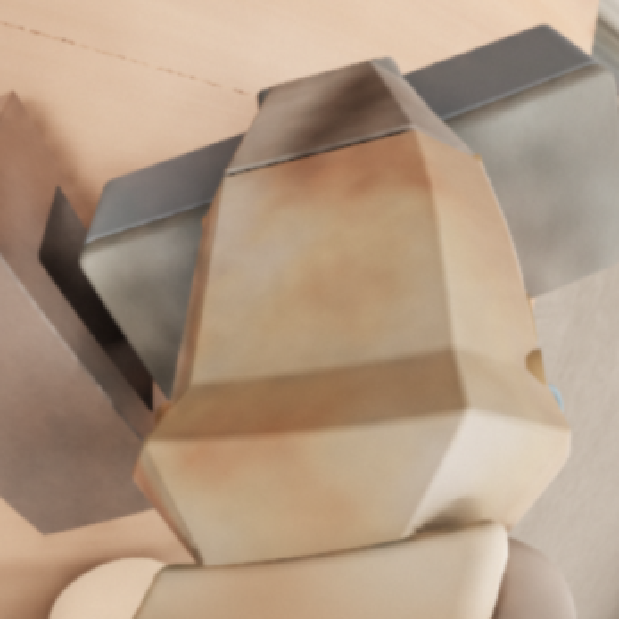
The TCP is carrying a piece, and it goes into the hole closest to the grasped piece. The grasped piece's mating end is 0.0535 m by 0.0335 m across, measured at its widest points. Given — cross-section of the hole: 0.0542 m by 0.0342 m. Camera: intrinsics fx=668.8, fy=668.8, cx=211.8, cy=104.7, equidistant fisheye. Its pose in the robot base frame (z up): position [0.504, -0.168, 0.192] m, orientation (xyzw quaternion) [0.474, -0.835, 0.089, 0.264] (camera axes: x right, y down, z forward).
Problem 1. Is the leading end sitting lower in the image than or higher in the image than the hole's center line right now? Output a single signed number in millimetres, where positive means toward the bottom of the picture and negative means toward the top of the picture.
+2.2

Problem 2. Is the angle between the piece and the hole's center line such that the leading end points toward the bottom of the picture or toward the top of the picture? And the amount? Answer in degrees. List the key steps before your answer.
Leading end at (133,297)
50 mm back along its center line: (320,241)
If it were straight, that would be at (314,222)
The difference has a component of 19.6 px toward the bottom of the picture
At about 4.06 px/mm, that's 19.6 / 4.06 = 4.8 mm
Its rear end leans asin(4.8 / 50) = 6° that way, so its leading end points toward the top of the picture
Answer: 6° up

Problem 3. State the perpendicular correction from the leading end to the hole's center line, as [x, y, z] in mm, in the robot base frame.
[5.1, 1.9, 3.2]

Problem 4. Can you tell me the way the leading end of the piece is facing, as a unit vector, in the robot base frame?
[0.04, 0.79, -0.61]

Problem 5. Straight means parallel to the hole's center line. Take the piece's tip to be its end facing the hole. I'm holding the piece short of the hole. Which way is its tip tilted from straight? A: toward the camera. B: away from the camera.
B

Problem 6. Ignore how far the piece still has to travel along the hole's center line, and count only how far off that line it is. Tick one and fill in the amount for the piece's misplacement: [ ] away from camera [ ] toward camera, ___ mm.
Away from camera, 5.9 mm

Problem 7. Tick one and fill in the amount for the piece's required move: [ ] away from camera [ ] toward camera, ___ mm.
Toward camera, 5.9 mm
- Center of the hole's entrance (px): (103,299)
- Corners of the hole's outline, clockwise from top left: (57,183), (152,328), (153,414), (37,258)
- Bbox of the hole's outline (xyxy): [37, 183, 153, 414]
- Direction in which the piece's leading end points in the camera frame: [-0.92, 0.33, 0.19]
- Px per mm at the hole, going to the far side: 1.3
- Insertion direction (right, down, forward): [-0.91, 0.41, 0.08]
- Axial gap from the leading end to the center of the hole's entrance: 5.8 mm
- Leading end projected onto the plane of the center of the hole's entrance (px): (114,305)
